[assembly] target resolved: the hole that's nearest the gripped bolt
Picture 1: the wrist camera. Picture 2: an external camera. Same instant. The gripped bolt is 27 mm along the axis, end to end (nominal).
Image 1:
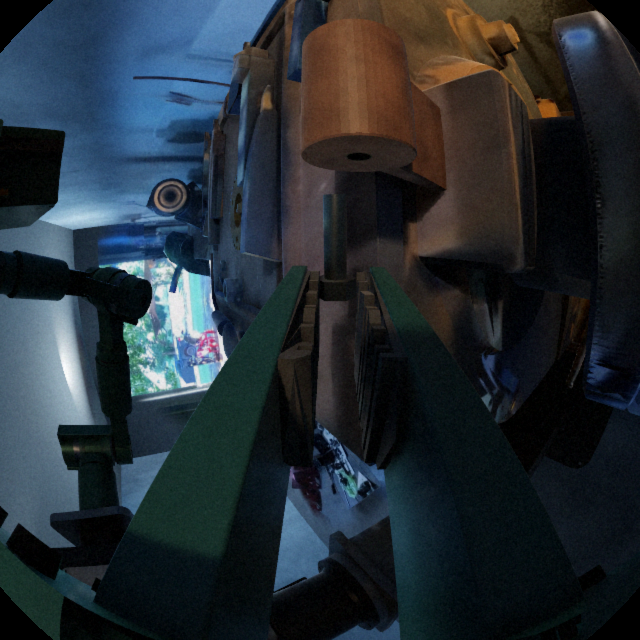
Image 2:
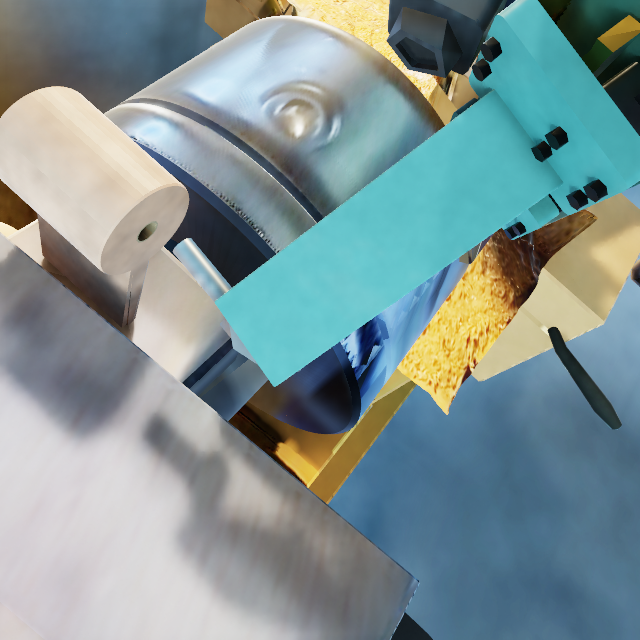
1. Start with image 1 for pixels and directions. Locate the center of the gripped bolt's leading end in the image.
(334, 194)
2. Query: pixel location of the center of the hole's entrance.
(358, 156)
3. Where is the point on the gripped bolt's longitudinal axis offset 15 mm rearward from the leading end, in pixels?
(335, 251)
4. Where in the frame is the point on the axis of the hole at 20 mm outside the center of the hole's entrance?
(359, 226)
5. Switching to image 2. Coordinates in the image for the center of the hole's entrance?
(147, 231)
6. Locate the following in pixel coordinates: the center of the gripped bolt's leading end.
(182, 245)
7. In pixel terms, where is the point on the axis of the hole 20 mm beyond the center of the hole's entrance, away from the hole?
(201, 280)
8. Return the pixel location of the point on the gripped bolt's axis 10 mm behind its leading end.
(206, 275)
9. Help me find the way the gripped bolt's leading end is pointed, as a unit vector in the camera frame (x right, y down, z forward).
[-0.64, -0.77, 0.02]
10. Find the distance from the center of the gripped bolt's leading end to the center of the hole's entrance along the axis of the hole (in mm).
12.2
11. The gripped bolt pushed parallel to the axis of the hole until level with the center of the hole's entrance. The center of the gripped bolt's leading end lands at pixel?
(147, 214)
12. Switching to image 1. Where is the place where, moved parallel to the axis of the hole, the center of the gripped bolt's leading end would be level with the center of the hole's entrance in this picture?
(334, 150)
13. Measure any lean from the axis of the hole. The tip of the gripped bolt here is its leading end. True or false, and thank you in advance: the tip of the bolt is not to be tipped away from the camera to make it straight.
False
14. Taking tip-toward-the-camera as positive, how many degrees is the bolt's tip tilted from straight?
9 degrees
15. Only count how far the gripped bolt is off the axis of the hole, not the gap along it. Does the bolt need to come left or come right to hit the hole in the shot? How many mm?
Right, 6.5 mm
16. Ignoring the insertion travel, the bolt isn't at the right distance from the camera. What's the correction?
Move it farther from the camera.
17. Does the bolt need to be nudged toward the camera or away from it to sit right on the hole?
Away from it
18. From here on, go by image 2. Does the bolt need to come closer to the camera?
No.
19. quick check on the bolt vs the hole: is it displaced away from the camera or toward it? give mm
toward the camera, 7.5 mm
